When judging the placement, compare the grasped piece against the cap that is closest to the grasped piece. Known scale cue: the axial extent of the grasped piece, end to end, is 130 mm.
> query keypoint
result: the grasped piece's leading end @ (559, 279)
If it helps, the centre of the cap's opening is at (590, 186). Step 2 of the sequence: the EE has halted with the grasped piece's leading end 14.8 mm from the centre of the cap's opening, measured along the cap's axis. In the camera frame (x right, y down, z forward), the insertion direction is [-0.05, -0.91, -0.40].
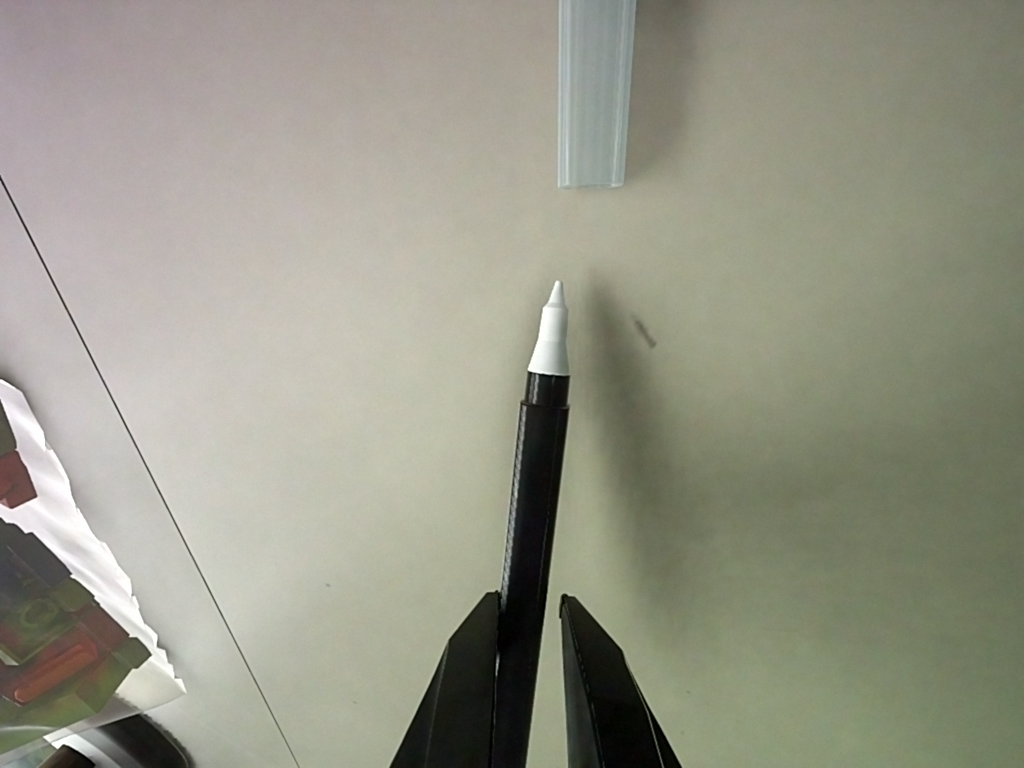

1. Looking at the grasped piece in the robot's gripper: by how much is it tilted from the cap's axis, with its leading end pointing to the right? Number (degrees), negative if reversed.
6
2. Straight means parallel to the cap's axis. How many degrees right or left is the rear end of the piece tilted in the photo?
6° left.
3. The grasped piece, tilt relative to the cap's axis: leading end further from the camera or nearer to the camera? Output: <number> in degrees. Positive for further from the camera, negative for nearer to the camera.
17
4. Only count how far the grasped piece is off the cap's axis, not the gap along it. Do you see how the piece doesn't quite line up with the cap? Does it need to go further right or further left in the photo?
It needs to go further right.
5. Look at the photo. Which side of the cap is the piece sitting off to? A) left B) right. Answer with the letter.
A
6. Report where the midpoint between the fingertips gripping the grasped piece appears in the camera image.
(521, 599)
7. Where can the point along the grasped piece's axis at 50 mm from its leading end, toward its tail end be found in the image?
(531, 529)
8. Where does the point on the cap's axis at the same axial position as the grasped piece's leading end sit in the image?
(587, 278)
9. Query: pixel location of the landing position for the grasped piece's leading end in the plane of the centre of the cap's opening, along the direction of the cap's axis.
(560, 189)
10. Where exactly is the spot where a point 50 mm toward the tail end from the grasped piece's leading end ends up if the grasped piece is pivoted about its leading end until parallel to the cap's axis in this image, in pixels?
(558, 492)
